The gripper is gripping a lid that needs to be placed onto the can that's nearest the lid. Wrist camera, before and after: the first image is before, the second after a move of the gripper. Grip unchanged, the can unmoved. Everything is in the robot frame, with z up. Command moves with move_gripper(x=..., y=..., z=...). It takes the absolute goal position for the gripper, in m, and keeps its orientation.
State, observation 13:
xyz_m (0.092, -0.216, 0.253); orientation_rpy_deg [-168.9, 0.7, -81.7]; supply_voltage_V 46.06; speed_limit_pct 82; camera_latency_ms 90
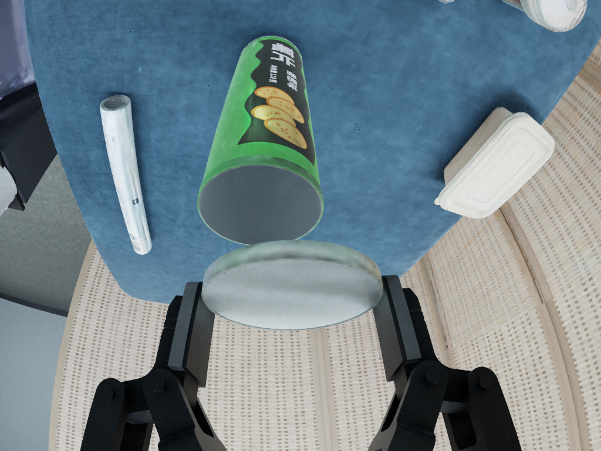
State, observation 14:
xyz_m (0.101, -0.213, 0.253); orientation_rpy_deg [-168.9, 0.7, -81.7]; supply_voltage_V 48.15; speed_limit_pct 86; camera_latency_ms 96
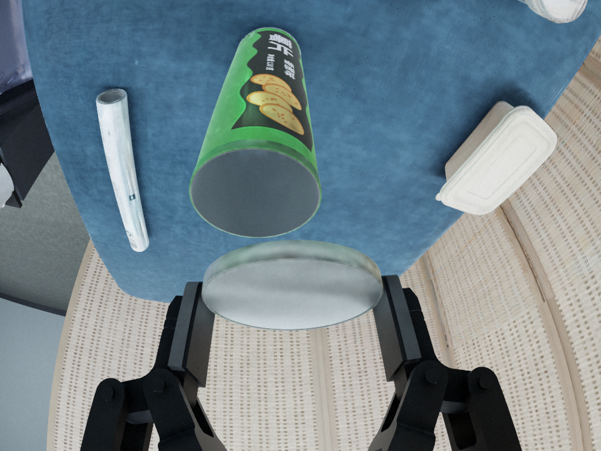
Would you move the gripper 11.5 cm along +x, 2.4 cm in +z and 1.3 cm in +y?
move_gripper(x=0.216, y=-0.200, z=0.277)
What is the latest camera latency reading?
96 ms
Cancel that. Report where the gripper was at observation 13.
(0.092, -0.216, 0.253)
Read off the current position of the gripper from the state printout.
(0.101, -0.213, 0.253)
